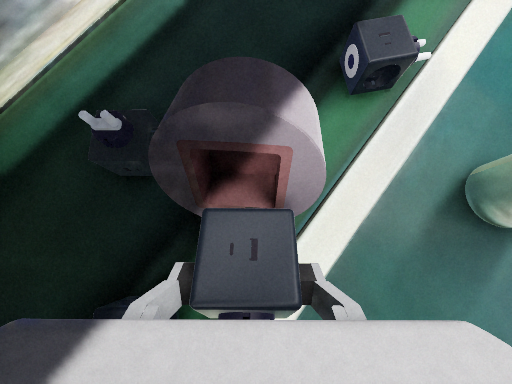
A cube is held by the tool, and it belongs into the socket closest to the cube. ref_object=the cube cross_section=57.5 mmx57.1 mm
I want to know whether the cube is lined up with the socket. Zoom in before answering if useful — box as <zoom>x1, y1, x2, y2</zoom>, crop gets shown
<zoom>140, 100, 380, 340</zoom>
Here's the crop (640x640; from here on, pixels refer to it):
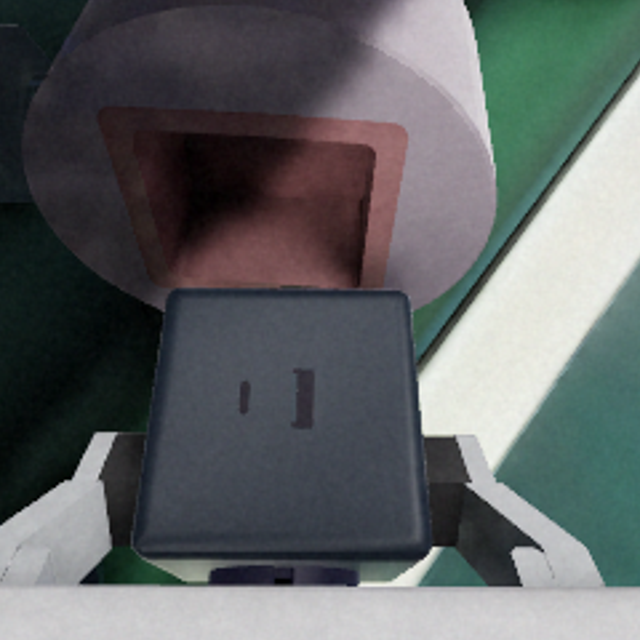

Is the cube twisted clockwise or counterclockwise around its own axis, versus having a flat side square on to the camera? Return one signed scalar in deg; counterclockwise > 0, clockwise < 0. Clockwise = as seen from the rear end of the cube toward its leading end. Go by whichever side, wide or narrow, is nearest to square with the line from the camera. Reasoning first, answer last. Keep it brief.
Across its leading end, its midline runs from (189, 331) to (391, 333)
Square to the camera, that would run from (189, 330) to (391, 334)
So it's rolled about 2° counterclockwise
Answer: 2

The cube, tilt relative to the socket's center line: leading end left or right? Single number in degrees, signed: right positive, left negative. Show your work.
Leading end at (290, 332)
50 mm back along its center line: (285, 535)
If it were straight, that would be at (267, 529)
The difference has a component of 19.8 px right
At about 4.47 px/mm, that's 19.8 / 4.47 = 4.4 mm
Its rear end leans asin(4.4 / 50) = 5° that way, so its leading end points left
Answer: -5

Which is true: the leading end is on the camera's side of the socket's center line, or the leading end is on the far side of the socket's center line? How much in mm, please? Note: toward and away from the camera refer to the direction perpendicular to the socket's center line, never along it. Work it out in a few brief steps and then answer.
Leading end at (290, 332), socket at (258, 219)
Gap along the axis ≈ 21.3 mm
Pushed straight in, it lands at (298, 269)
Its miss has a component of 43.7 px away from the camera
Scale that way ≈ 2.23 px/mm
Offset = 43.7 / 2.23 = 19.6 mm
Answer: far side, 19.6 mm

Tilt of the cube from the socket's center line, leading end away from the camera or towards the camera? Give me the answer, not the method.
towards

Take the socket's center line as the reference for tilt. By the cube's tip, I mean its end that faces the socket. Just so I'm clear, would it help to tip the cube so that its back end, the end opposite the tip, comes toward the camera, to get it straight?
Yes

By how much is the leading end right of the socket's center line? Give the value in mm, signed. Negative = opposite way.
12.9
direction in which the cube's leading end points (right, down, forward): [0.01, -0.84, 0.54]
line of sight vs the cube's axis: 65°
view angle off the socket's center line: 50°
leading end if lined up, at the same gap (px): (247, 284)
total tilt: 8°
